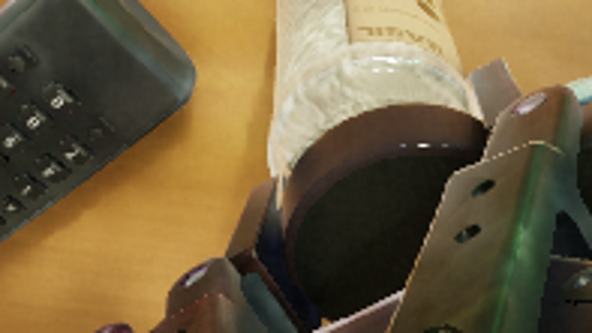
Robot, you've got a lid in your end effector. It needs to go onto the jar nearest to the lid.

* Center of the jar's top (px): (377, 159)
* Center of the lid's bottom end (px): (402, 206)
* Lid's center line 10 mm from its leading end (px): (410, 241)
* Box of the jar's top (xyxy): [270, 61, 487, 241]
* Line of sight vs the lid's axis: 39 deg
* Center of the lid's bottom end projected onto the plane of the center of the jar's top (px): (394, 159)

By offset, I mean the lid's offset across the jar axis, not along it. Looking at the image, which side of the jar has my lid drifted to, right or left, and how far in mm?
Right, 3.2 mm

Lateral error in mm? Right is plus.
3.2 mm

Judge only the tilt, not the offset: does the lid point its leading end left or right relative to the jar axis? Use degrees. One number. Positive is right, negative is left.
-2

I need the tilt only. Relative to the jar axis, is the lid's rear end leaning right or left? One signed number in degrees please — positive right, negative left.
2
